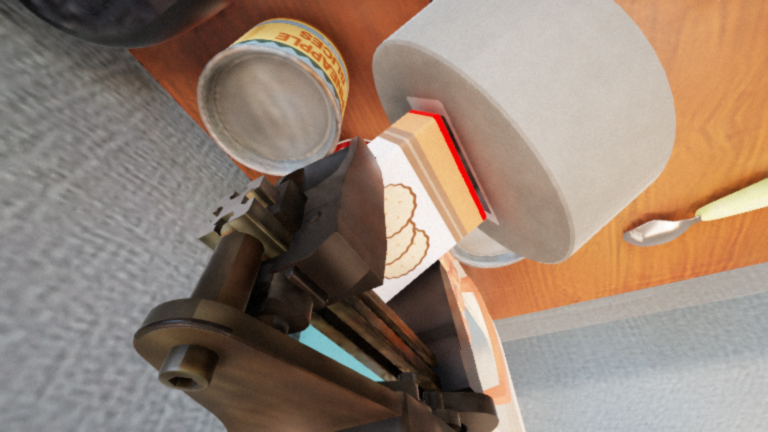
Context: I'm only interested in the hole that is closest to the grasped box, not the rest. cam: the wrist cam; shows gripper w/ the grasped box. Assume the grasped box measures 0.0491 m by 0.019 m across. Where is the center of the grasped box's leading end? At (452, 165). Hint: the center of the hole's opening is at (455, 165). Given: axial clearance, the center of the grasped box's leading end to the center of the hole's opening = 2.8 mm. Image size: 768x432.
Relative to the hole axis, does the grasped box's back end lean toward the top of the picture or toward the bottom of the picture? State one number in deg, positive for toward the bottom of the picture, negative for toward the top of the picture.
-1
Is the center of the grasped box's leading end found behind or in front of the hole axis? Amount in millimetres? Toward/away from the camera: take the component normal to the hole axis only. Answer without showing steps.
In front, 5.8 mm
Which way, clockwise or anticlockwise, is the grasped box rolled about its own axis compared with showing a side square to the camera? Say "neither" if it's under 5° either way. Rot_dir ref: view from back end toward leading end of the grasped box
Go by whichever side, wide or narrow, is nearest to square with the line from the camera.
Clockwise
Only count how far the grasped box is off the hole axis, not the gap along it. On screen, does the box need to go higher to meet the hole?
No
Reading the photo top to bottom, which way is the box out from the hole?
Toward the top
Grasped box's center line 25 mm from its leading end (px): (400, 208)
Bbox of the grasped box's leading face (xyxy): [411, 105, 490, 219]
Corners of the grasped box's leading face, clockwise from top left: (411, 105), (441, 113), (490, 219), (460, 201)
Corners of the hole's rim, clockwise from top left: (414, 107), (444, 116), (492, 216), (463, 198)
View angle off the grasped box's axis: 71°
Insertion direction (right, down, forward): [0.76, -0.65, 0.05]
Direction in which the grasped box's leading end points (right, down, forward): [0.77, -0.63, 0.07]
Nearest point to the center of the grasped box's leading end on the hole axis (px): (450, 169)
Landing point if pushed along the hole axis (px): (458, 160)
